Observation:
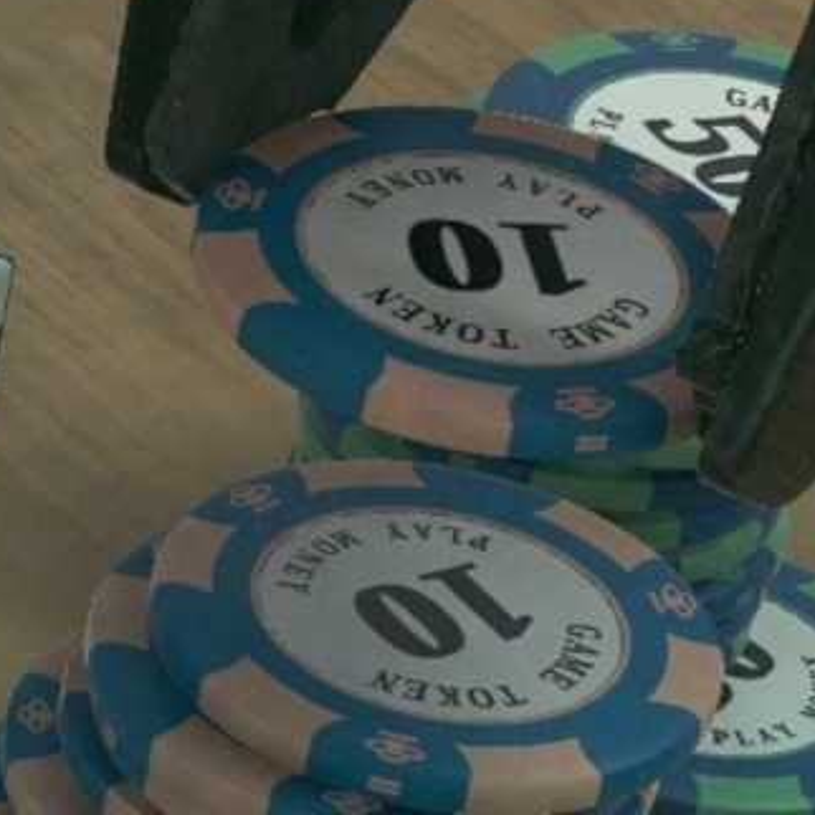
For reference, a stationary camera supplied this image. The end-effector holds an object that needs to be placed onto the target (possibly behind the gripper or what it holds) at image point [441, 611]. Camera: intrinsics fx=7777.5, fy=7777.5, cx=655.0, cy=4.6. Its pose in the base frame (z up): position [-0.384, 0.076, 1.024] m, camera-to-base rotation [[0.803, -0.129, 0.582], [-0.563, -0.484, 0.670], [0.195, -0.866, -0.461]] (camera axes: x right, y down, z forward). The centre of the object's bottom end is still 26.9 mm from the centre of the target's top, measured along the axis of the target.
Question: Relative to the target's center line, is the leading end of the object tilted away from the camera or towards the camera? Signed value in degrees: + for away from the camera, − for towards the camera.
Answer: 1
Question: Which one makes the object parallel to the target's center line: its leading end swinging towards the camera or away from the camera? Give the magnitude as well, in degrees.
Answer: towards, 1°
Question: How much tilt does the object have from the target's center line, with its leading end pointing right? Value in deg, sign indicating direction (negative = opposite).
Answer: 1
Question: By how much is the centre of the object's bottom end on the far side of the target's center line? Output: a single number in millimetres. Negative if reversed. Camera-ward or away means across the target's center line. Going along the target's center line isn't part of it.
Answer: -3.5
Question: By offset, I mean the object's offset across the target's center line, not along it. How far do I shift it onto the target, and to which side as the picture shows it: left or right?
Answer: 1.7 mm to the right
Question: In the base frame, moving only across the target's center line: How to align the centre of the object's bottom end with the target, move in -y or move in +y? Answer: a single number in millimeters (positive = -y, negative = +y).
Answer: -1.6
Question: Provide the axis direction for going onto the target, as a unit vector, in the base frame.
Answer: [0.00, 0.00, -1.00]
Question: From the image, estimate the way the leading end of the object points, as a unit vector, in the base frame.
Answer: [0.02, 0.01, -1.00]
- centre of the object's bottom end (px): (484, 298)
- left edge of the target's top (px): (155, 549)
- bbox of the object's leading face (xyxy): [188, 140, 776, 465]
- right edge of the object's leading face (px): (777, 358)
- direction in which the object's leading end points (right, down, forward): [-0.18, 0.86, 0.48]
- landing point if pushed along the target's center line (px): (411, 632)
